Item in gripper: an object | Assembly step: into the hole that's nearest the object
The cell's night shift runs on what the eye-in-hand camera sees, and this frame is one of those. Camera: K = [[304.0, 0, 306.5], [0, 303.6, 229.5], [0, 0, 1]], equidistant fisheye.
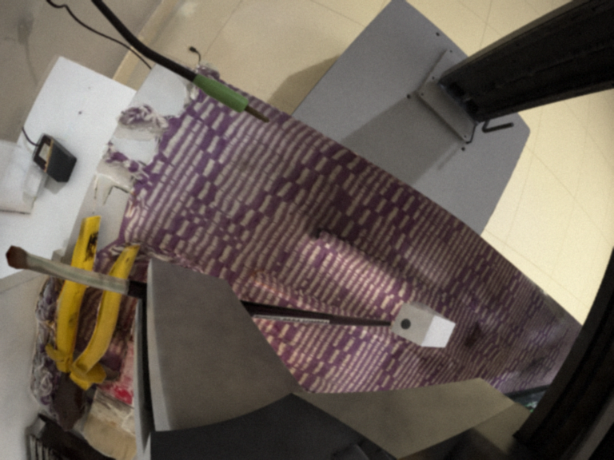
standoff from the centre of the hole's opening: 1.1 mm
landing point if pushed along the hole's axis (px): [390, 323]
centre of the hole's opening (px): [405, 324]
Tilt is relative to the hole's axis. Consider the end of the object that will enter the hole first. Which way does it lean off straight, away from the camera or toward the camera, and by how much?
Toward the camera, 5.6°
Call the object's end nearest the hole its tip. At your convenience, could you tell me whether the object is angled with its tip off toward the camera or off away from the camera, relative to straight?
Toward
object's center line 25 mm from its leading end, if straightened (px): [369, 319]
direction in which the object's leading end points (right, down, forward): [0.71, 0.27, 0.65]
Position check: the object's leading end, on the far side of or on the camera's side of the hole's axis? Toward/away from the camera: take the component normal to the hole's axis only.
far side
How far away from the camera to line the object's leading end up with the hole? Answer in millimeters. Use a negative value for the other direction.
-9.2
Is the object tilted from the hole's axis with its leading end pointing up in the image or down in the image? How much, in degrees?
5.0° up
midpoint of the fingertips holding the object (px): [181, 296]
